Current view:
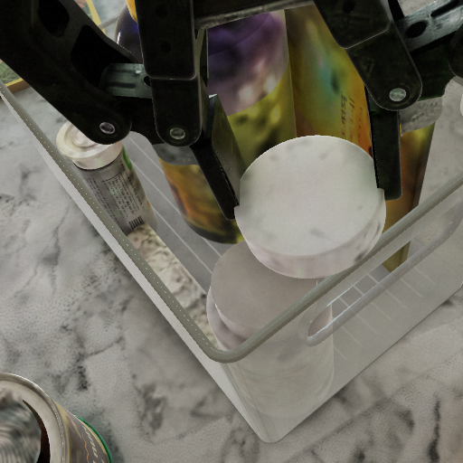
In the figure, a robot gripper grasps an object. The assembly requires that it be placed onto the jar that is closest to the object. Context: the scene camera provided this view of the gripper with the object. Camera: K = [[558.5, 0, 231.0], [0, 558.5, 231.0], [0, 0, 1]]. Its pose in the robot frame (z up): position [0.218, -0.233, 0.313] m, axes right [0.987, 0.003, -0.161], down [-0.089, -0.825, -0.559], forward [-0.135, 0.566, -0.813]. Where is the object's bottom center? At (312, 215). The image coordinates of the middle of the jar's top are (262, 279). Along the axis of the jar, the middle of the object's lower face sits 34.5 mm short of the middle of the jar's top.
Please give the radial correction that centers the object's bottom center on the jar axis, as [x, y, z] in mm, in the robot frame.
[-20.6, -3.1, 0.0]
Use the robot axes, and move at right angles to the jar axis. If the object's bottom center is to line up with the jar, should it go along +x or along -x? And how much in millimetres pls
21 mm -x
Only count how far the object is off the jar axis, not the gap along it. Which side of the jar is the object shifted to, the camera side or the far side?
The far side, 2 mm.
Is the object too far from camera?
Yes
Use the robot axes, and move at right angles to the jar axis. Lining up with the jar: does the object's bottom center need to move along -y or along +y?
-y
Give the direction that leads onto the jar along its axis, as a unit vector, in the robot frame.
[0.00, 0.00, -1.00]
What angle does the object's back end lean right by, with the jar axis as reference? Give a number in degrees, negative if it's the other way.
-7
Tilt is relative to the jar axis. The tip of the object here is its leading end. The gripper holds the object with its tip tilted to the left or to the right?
The tip is tilted to the right.
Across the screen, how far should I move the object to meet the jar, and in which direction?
21 mm to the left
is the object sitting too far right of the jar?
yes
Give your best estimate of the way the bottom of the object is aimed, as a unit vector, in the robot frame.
[0.12, 0.05, -0.99]
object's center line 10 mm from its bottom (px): (307, 198)
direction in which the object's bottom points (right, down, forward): [0.28, 0.50, 0.82]
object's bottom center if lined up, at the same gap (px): (250, 228)
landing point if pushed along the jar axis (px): (316, 268)
